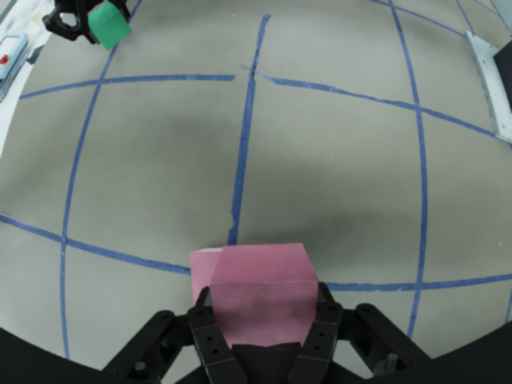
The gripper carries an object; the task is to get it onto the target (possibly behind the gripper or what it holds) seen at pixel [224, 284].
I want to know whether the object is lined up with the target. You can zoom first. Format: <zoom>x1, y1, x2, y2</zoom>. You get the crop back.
<zoom>90, 124, 350, 384</zoom>
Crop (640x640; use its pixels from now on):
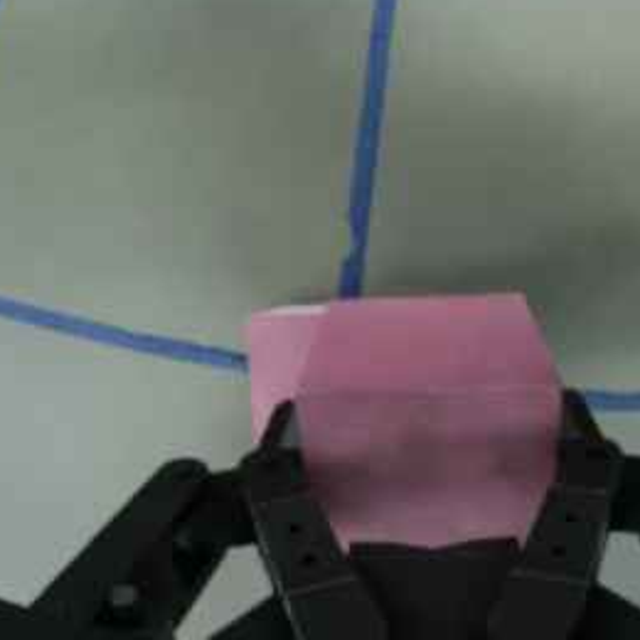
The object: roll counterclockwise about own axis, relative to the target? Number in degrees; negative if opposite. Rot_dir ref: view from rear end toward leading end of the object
-2
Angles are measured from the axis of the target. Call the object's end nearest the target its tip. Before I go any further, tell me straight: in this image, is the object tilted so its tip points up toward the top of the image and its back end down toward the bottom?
Yes
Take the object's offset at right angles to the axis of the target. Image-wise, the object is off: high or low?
High
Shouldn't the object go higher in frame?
No
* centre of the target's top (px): (330, 396)
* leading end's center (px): (427, 379)
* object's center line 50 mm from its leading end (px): (430, 473)
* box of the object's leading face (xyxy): [328, 291, 521, 452]
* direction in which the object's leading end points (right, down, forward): [0.01, -0.15, 0.99]
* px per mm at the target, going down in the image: 2.7
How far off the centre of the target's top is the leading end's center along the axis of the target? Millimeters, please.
Hard to tell from nearly end-on: about 9 to 32 mm. A look from the side would help.
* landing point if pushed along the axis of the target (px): (426, 370)
